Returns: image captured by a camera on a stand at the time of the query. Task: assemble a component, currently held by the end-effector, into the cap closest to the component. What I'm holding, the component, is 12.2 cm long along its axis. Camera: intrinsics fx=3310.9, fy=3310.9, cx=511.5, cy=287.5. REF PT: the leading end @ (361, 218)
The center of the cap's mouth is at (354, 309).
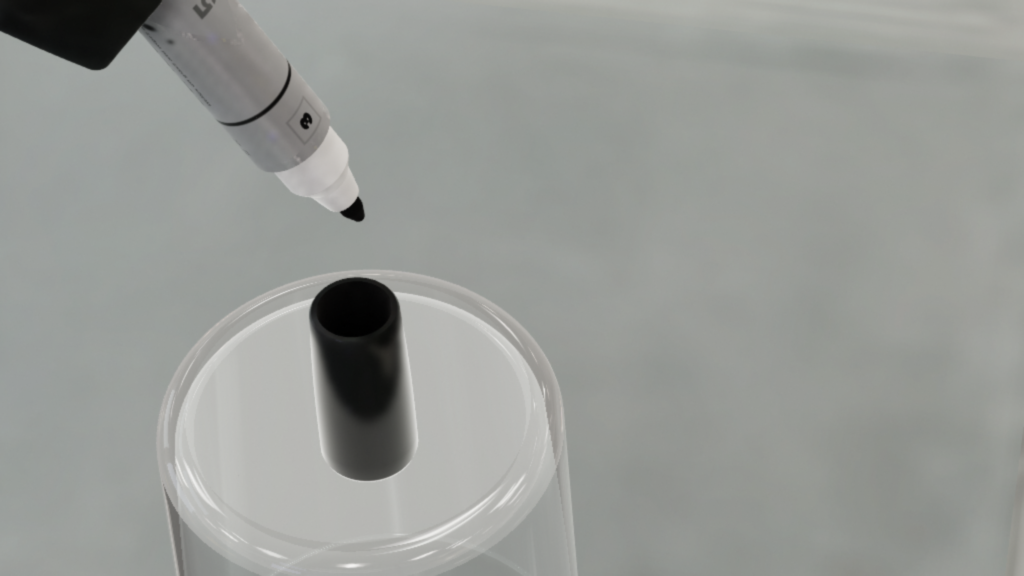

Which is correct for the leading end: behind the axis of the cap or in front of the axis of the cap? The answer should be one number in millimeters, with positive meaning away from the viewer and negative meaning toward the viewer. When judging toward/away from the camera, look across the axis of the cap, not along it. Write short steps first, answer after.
Leading end at (361, 218), cap at (354, 309)
Gap along the axis ≈ 13.9 mm
Pushed straight in, it lands at (367, 272)
Its miss has a component of 34.5 px away from the viewer
Scale that way ≈ 4.12 px/mm
Offset = 34.5 / 4.12 = 8.4 mm
Answer: +8.4
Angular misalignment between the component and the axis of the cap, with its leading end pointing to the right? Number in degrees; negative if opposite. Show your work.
Leading end at (361, 218)
50 mm back along its center line: (210, 41)
If it were straight, that would be at (338, 7)
The difference has a component of 131.1 px to the left
At about 6.08 px/mm, that's 131.1 / 6.08 = 21.6 mm
Its upper end leans asin(21.6 / 50) = 26° that way, so its leading end points to the right
Answer: +26
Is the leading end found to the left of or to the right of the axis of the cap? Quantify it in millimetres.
Right, 3.0 mm
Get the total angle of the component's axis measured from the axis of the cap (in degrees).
26°
